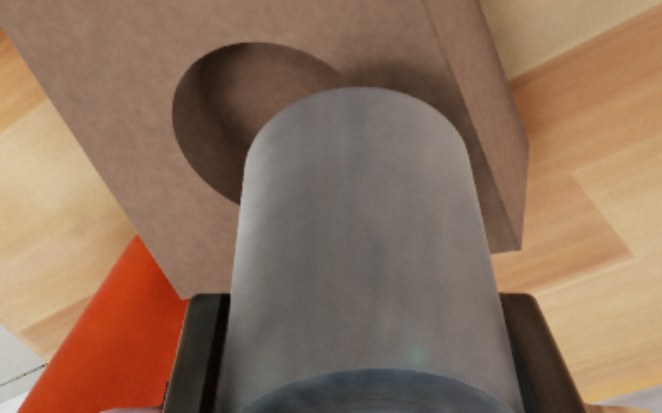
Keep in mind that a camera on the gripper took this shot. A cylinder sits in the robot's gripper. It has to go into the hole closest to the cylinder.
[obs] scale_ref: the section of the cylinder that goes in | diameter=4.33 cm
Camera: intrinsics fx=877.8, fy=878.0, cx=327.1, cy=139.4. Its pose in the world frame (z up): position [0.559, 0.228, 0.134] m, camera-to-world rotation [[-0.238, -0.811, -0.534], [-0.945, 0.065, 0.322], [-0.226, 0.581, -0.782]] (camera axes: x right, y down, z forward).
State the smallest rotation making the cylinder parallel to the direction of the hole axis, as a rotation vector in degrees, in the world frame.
[-13, 4, 0]
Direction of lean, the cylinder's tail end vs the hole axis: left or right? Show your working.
Leading end at [356, 177]
50 mm back along its center line: [368, 397]
If it were straight, that would be at [289, 386]
The difference has a component of 77.3 px right
At about 6.78 px/mm, that's 77.3 / 6.78 = 11.4 mm
Its tail end leans asin(11.4 / 50) = 13° that way, so its leading end points left
=> Right
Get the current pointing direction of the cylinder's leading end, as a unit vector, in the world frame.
[0.08, 0.22, -0.97]
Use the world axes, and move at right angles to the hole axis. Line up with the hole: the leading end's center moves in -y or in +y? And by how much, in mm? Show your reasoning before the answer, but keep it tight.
Move right ≈ -18.5 mm, along [-0.53, -0.85, 0.00]
Move away from the camera ≈ 7.8 mm, along [-0.85, 0.53, 0.00]
y: -18.5 × -0.85 + 7.8 × 0.53 = 19.9 mm
=> +y, 19.9 mm
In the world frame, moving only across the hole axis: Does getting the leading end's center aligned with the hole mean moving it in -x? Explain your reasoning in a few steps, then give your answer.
Move right ≈ -18.5 mm, along [-0.53, -0.85, 0.00]
Move away from the camera ≈ 7.8 mm, along [-0.85, 0.53, 0.00]
x: -18.5 × -0.53 + 7.8 × -0.85 = 3.2 mm
=> No
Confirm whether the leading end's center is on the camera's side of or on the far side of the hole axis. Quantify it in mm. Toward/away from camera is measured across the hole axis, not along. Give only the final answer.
Camera's side, 7.8 mm
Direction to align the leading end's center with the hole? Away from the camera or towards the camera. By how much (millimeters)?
Away, 7.8 mm
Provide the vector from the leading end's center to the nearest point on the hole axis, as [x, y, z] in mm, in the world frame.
[3.1, 19.8, 0.0]
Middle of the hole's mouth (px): [273, 136]
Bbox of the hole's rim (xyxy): [171, 42, 378, 218]
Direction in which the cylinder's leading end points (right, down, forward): [-0.01, -0.61, 0.79]
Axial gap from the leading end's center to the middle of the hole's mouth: 11.6 mm
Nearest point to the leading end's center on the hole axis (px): [257, 170]
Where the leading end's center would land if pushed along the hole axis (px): [368, 142]
